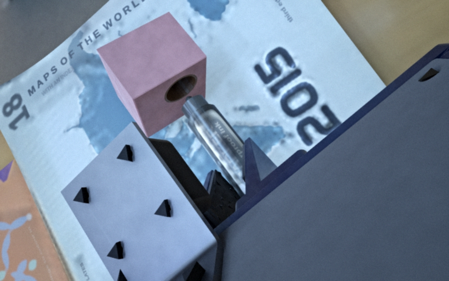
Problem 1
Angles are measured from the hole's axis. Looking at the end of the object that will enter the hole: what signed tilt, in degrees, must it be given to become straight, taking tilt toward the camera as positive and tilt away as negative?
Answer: 3°

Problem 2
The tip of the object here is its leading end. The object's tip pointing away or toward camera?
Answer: away

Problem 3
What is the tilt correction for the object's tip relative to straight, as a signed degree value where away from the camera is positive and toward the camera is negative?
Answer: -3°
